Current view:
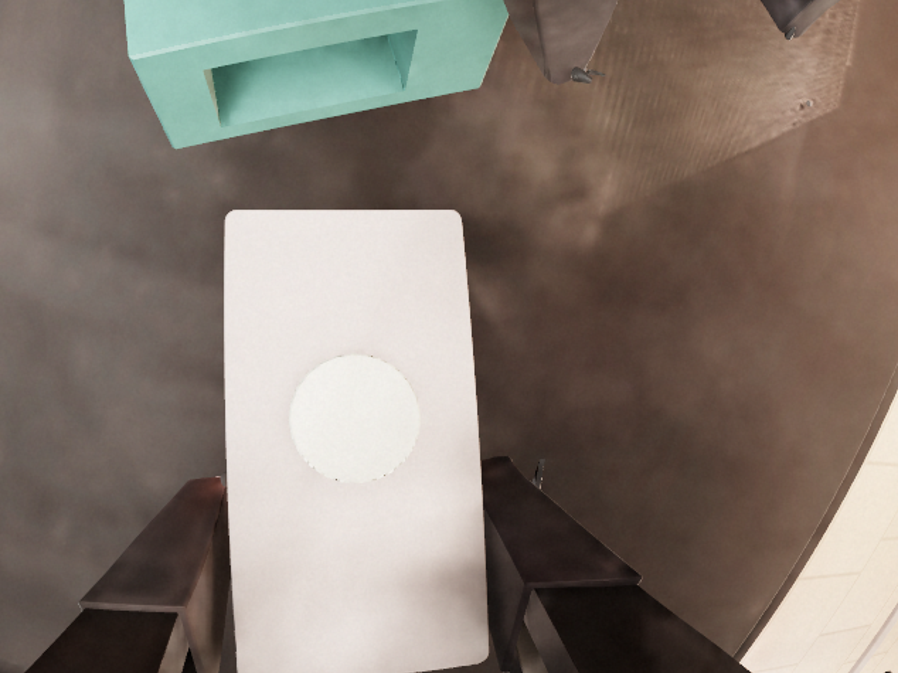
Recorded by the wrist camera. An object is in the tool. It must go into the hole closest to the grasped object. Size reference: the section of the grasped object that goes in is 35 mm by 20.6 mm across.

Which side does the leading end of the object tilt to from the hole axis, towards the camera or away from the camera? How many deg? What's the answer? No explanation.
0 degrees
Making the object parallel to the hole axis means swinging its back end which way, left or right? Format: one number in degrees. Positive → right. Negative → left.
11
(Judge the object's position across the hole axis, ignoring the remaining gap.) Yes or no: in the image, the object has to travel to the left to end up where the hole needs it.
No
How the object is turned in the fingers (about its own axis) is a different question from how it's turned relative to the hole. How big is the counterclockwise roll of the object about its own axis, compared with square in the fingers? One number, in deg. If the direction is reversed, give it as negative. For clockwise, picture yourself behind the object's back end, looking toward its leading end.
-7
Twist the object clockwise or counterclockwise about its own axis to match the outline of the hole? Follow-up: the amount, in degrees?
counterclockwise, 5 degrees
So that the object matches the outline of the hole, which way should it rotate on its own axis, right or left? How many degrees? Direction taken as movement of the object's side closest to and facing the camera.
left, 5 degrees
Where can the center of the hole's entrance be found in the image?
(312, 80)
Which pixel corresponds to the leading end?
(337, 228)
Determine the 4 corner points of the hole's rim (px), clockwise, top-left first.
(202, 70), (418, 29), (405, 90), (221, 127)
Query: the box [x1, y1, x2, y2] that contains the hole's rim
[202, 29, 418, 127]
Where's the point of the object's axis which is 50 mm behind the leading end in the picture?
(351, 547)
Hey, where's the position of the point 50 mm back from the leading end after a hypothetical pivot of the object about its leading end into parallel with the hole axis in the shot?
(416, 538)
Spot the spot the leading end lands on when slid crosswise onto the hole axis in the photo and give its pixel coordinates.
(348, 226)
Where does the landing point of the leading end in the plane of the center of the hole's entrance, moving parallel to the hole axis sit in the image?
(302, 83)
